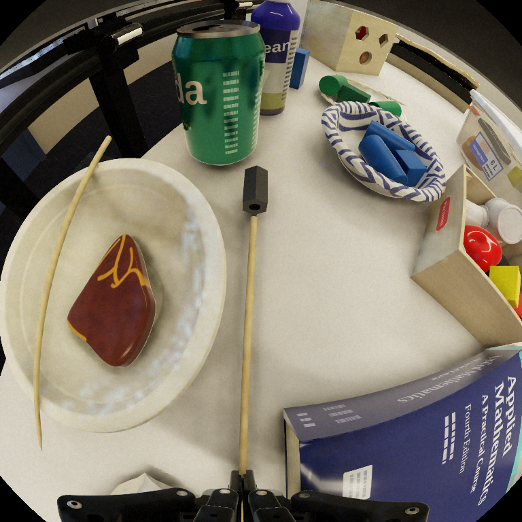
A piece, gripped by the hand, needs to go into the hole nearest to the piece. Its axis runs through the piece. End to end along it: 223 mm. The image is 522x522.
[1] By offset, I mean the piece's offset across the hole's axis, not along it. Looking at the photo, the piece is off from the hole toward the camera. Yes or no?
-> No
